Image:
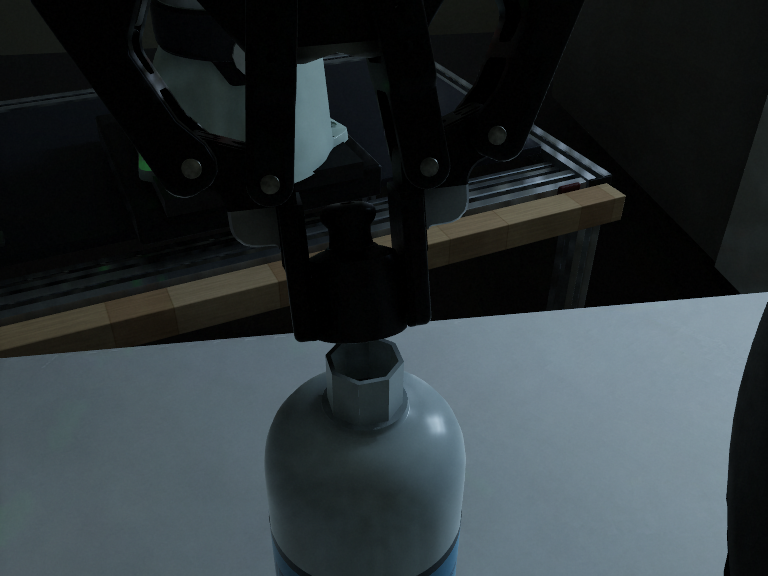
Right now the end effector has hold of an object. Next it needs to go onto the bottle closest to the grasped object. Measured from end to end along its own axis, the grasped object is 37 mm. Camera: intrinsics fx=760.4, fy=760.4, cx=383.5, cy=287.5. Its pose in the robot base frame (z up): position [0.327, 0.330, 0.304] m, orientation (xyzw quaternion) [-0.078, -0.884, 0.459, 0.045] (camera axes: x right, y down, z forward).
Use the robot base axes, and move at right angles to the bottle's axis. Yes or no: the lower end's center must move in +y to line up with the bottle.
yes
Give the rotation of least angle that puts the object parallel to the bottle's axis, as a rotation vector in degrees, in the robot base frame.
[-24, -2, 0]
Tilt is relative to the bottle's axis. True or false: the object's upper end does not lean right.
true
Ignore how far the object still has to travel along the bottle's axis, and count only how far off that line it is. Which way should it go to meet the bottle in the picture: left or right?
Right
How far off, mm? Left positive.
1.0 mm
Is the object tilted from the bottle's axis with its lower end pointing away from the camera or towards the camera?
towards
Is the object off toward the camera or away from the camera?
away from the camera
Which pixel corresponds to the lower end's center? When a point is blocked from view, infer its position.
(360, 331)
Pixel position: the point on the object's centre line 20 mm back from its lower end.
(353, 262)
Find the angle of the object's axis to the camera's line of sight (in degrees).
75
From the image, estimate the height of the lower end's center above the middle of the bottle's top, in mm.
6.1
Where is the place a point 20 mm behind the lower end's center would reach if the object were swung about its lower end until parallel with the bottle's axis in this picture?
(360, 273)
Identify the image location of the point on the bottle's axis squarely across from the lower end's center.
(364, 341)
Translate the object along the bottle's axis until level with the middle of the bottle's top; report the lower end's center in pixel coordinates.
(360, 347)
